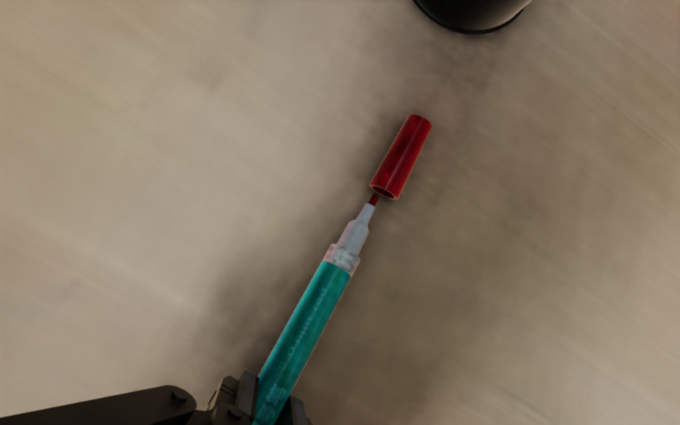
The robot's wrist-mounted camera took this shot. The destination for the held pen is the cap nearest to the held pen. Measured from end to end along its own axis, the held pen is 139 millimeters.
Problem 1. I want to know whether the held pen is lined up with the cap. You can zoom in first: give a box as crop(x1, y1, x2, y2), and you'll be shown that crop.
crop(330, 160, 430, 260)
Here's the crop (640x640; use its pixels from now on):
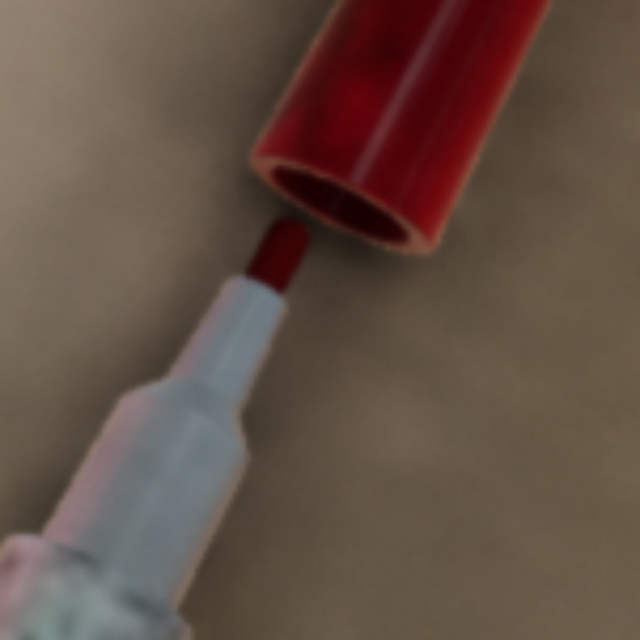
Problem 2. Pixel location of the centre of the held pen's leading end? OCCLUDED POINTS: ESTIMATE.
[296, 222]
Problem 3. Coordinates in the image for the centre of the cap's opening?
[339, 205]
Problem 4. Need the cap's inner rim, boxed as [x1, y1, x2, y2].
[271, 167, 408, 242]
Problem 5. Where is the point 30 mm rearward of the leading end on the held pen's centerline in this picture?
[125, 541]
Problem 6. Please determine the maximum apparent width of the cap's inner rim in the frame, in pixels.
153 px
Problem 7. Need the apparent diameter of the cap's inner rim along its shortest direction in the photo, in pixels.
33 px
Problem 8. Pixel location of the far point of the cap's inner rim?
[332, 219]
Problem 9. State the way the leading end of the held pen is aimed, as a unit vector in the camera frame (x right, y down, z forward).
[0.46, -0.82, 0.33]
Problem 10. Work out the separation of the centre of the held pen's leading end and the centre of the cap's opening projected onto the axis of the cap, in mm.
3.6 mm
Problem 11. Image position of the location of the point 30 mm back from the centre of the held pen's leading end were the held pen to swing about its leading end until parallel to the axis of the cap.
[122, 555]
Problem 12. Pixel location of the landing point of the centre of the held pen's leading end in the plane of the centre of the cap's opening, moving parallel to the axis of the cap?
[317, 182]
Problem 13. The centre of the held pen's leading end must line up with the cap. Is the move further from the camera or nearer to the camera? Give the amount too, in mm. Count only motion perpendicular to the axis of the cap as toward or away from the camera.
Further, 3.6 mm
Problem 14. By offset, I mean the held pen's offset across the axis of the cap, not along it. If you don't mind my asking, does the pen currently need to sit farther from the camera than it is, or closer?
farther
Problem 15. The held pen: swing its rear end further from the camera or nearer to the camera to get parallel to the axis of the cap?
Further
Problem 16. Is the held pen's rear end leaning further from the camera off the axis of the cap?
No
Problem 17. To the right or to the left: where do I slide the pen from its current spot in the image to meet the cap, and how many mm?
To the right, 2.4 mm
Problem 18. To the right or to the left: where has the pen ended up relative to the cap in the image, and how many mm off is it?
To the left, 2.4 mm
